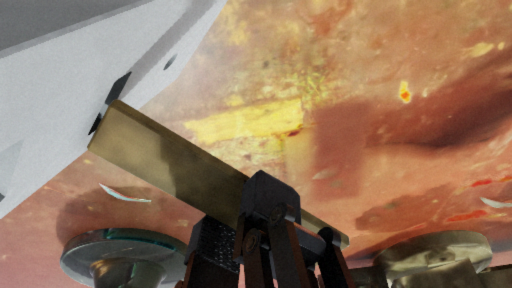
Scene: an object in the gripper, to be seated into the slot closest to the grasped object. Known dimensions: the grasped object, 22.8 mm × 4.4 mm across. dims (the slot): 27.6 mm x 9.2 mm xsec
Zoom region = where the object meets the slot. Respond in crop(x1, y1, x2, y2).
crop(0, 18, 270, 288)
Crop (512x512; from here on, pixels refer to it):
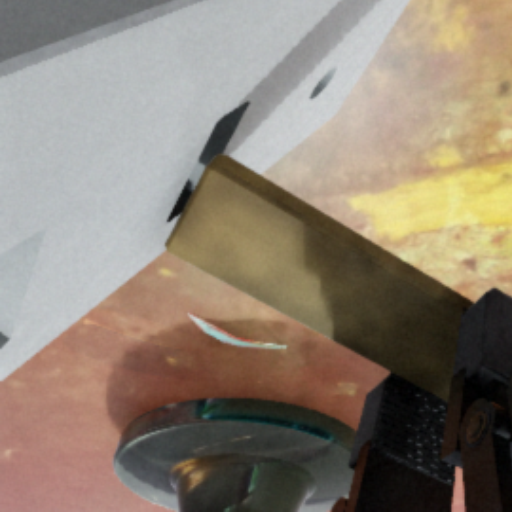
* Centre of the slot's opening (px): (206,164)
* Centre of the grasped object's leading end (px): (188,201)
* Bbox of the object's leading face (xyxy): [161, 150, 218, 248]
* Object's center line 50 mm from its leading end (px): (441,343)
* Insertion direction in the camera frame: [-0.77, -0.63, -0.13]
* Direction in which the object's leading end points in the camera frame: [-0.81, -0.51, -0.30]
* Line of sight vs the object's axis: 85°
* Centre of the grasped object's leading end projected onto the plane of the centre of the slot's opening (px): (175,191)
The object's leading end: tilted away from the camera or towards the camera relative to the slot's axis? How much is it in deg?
Towards, 8°
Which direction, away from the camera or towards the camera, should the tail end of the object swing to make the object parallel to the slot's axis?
Towards
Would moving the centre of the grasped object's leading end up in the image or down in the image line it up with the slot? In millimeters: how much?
Up, 6.6 mm
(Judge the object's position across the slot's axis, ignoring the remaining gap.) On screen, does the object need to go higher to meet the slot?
Yes
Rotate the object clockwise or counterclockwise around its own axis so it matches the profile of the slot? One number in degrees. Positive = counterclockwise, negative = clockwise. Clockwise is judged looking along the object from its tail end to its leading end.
+3
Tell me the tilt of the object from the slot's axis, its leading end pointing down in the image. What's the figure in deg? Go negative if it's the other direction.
+8
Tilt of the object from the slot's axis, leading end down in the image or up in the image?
Down
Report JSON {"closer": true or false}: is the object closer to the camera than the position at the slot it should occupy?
{"closer": true}
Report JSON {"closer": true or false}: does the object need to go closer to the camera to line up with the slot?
{"closer": false}
